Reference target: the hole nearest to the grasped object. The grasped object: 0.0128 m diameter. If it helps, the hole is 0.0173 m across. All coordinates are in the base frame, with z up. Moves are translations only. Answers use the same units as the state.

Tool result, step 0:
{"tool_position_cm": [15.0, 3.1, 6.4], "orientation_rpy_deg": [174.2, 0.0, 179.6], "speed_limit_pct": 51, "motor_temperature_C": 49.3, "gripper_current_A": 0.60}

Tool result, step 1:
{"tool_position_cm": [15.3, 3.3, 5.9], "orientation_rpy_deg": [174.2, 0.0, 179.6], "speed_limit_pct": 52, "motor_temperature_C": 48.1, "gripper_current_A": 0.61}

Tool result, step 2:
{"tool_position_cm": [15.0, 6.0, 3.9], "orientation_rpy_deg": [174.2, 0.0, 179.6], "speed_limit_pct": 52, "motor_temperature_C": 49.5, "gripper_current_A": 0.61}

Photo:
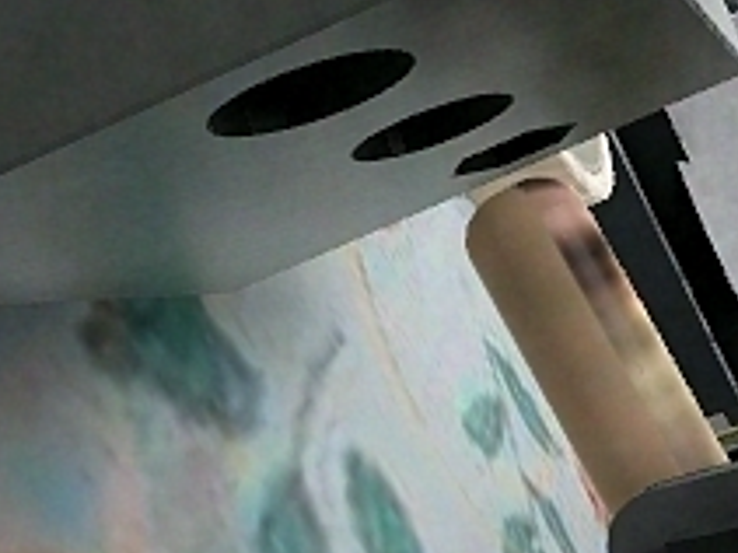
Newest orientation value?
[174.2, 0.0, 179.6]
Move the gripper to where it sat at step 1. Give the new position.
[15.3, 3.3, 5.9]
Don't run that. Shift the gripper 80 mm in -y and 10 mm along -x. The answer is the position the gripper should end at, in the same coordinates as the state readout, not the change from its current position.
[14.0, -2.0, 3.9]
